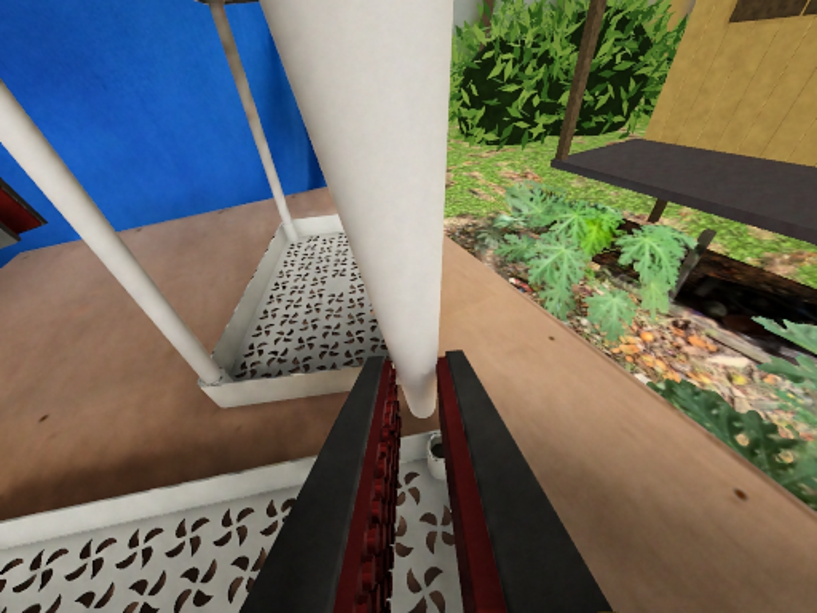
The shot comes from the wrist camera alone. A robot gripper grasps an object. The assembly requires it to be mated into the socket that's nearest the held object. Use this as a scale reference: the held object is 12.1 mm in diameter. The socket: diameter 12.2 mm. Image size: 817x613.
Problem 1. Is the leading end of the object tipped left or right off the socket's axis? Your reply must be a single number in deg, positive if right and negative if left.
0
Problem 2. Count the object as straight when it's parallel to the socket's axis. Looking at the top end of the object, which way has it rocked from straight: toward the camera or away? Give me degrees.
Toward the camera, 21°
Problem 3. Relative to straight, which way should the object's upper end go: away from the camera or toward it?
Its upper end should go away from the camera.
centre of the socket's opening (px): (441, 446)
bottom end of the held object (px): (422, 404)
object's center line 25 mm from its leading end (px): (420, 391)
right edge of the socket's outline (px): (452, 446)
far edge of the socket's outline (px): (440, 435)
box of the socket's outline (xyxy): [430, 435, 452, 458]
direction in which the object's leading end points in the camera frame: [0.07, 0.48, 0.87]
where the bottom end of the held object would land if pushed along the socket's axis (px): (425, 445)
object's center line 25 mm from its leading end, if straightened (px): (419, 370)
